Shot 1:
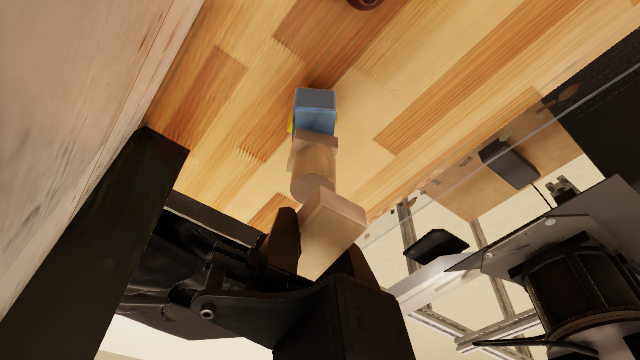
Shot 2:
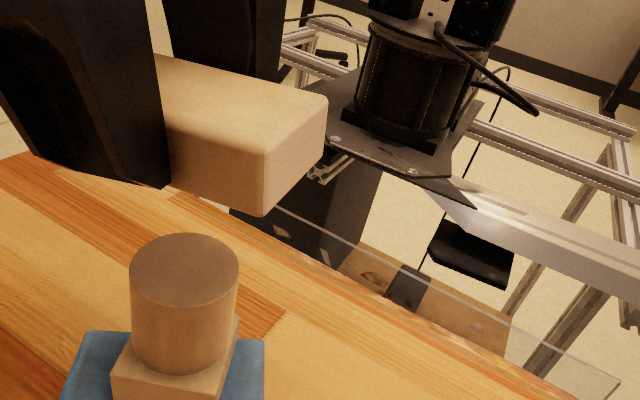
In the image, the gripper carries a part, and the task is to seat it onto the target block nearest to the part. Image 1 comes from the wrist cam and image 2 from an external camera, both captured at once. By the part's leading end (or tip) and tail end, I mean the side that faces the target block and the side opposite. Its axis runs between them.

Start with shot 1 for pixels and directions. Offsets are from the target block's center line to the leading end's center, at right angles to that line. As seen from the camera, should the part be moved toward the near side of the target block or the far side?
far

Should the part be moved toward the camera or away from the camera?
away from the camera

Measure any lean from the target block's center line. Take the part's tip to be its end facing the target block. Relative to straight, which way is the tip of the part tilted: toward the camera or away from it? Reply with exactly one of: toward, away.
away

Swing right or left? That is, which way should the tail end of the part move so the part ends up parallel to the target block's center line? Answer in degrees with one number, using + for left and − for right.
1

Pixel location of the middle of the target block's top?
(312, 191)

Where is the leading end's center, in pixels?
(310, 232)

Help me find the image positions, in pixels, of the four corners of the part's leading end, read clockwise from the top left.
(319, 183), (366, 207), (303, 273), (260, 254)

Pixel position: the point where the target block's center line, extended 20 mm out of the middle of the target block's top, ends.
(311, 214)

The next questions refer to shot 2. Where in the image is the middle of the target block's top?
(186, 265)

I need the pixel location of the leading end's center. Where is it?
(176, 148)

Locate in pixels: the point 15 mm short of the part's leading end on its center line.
(170, 84)

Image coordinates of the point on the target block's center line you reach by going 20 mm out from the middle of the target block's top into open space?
(189, 207)

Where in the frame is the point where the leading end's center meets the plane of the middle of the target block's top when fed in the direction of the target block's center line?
(172, 264)

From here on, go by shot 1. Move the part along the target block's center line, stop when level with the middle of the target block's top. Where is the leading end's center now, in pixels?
(313, 186)
